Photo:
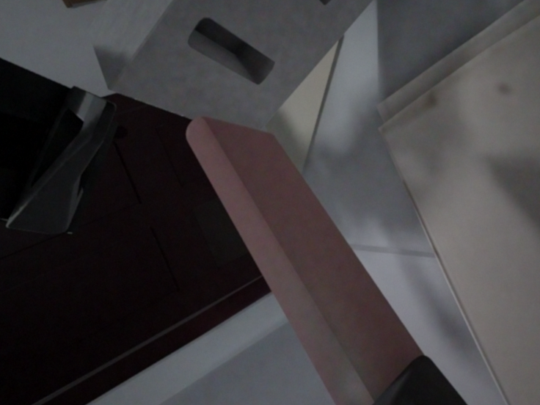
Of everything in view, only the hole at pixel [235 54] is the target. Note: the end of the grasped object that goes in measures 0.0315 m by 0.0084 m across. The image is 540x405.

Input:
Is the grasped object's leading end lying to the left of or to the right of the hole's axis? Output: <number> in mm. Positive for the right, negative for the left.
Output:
-14

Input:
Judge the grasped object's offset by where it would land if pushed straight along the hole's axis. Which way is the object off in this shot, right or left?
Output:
It's off to the left.

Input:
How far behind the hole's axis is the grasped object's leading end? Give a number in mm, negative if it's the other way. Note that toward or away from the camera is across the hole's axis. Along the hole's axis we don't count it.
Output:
-6

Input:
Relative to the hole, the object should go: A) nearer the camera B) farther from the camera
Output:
B

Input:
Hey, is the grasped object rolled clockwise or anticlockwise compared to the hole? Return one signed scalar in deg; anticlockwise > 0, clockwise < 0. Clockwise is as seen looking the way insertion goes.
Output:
-1.5

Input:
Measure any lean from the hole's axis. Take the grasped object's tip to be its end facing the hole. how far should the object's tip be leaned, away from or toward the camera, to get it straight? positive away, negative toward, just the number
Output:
+11.7°

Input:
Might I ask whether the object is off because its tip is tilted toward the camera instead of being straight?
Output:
Yes
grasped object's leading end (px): [229, 129]
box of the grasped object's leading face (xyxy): [186, 112, 267, 143]
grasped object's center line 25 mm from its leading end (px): [275, 201]
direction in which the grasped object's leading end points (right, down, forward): [-0.58, -0.75, 0.33]
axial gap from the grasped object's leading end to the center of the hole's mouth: 34 mm
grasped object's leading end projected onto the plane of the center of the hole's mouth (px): [189, 63]
